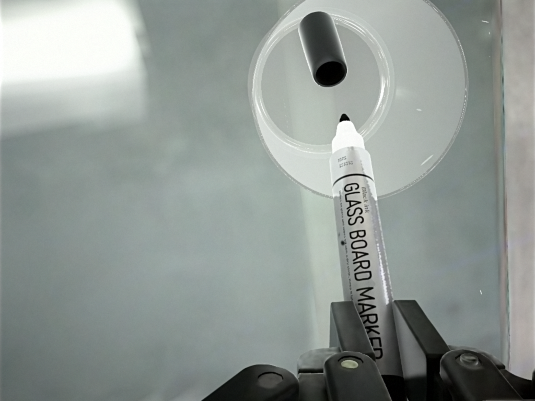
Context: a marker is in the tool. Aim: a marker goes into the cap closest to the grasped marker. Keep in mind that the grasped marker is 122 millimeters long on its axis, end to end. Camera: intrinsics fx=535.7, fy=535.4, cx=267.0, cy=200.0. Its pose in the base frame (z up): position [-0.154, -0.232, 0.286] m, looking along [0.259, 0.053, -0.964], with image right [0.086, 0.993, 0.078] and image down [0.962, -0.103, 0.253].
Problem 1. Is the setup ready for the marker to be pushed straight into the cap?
No. Tilt the marker's rear end 7° to the right, pivoting on its leading end. Move the marker 3.3 mm further from the camera. Then slide it straight in.

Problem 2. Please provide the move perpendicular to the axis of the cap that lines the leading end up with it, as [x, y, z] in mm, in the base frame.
[2.6, 0.6, -1.9]

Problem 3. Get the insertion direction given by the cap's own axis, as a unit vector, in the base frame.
[-0.58, 0.00, -0.81]

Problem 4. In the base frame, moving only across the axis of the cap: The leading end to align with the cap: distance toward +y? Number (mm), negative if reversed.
0.6
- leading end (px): (343, 114)
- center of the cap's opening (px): (330, 73)
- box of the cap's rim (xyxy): [315, 61, 344, 85]
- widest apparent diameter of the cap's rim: 30 px
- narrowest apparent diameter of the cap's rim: 23 px
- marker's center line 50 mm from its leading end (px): (357, 215)
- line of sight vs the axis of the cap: 39°
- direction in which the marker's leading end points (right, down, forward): [-0.01, -0.81, 0.58]
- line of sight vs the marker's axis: 46°
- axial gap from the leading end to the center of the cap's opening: 31.5 mm
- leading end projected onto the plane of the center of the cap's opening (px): (329, 67)
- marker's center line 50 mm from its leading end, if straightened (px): (372, 208)
